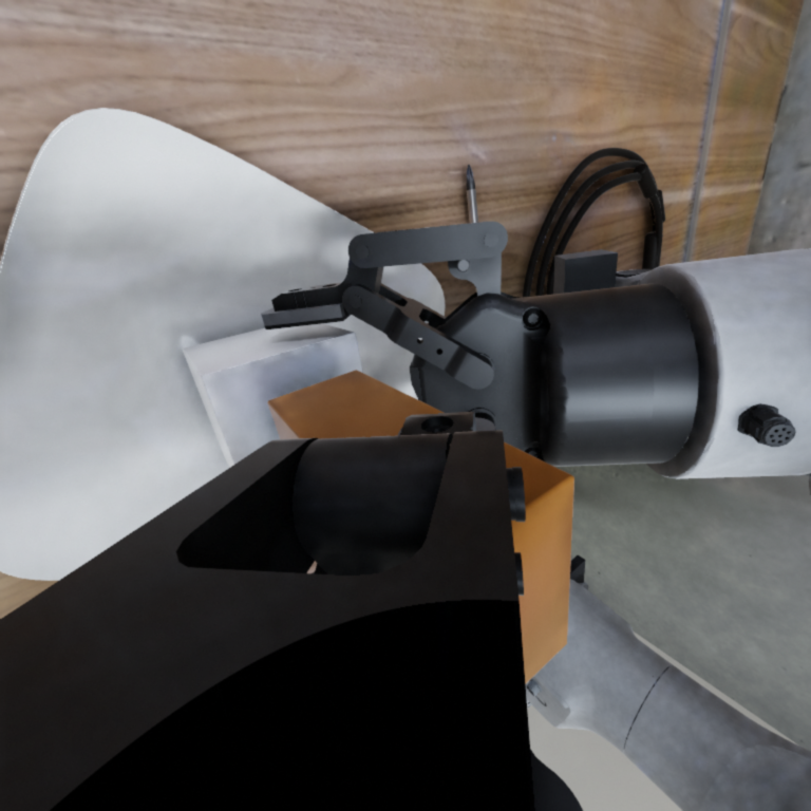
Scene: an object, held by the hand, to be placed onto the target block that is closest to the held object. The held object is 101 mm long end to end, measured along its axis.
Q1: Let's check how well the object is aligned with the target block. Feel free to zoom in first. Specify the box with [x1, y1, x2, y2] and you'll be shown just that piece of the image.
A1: [120, 290, 440, 610]
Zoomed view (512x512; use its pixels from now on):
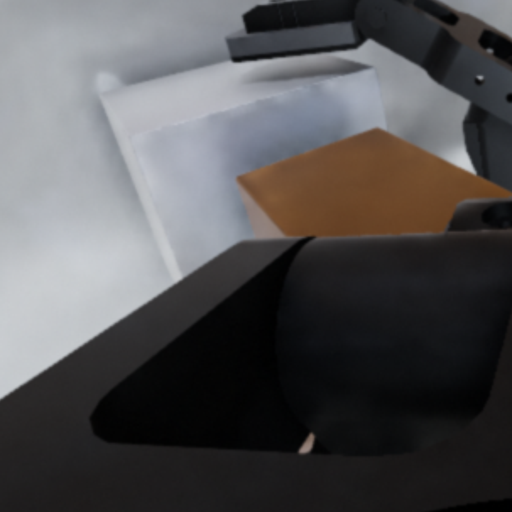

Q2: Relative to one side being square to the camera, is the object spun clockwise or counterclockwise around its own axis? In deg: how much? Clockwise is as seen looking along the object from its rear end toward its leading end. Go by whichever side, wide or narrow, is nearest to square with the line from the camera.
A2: Clockwise, 26°

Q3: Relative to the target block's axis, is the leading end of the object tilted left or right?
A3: Right

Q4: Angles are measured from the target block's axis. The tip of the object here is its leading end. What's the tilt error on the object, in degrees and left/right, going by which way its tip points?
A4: 2° right

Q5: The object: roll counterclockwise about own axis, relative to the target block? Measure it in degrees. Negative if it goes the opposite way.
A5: 1

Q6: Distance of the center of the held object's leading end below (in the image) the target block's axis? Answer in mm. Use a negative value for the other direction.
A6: 5

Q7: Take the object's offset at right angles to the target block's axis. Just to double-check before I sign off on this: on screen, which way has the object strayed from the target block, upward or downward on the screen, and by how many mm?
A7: Downward, 5 mm

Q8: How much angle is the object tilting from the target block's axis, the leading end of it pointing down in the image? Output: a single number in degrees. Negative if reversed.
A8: 0
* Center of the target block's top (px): [295, 209]
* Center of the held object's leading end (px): [336, 244]
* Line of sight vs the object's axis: 32°
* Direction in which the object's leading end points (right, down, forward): [-0.54, -0.29, 0.79]
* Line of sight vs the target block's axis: 28°
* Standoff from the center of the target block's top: 17 mm
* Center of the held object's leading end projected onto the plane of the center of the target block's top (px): [310, 222]
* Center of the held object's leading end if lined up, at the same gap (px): [320, 229]
